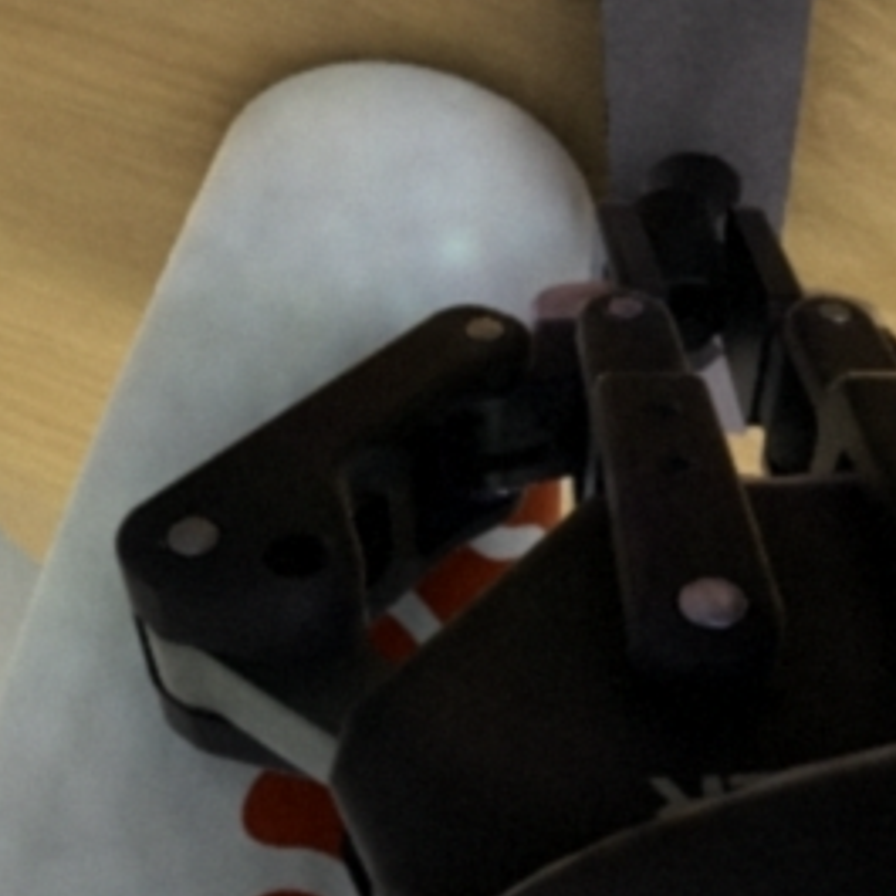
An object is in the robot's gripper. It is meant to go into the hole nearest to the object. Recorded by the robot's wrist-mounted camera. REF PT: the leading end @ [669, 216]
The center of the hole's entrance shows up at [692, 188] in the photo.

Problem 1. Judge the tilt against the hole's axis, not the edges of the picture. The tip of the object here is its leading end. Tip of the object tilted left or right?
Left
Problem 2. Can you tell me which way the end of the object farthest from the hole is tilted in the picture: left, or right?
Right
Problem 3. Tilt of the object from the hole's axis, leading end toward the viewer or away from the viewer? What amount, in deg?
0°
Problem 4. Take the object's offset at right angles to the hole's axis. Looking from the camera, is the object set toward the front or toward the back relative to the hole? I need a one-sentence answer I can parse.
It is set toward the back.
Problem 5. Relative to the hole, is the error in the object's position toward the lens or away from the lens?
Away from the lens
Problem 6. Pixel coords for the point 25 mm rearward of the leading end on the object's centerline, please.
[682, 326]
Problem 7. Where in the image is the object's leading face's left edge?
[626, 219]
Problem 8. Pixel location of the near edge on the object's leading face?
[670, 185]
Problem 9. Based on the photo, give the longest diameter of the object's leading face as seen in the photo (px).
86 px
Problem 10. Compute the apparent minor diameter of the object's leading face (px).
59 px
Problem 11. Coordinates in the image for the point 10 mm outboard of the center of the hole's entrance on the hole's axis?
[692, 228]
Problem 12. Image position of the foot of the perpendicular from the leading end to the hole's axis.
[692, 208]
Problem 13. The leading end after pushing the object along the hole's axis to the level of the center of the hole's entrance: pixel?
[670, 196]
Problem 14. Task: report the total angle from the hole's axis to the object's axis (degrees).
7°
